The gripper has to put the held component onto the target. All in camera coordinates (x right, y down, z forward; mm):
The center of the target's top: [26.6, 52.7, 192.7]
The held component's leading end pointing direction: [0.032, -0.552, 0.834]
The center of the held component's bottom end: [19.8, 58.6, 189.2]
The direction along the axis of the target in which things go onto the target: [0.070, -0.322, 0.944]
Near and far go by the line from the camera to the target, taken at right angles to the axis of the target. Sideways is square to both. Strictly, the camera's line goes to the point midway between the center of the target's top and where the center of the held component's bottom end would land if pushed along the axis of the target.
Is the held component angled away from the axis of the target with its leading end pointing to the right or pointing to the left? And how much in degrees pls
left, 1 degree
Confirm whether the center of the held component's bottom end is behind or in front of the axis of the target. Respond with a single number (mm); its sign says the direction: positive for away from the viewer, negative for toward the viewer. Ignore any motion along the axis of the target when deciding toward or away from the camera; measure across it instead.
3.8
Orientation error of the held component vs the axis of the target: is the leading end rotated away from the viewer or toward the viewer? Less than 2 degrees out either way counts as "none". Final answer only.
toward
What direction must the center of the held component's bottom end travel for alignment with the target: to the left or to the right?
right
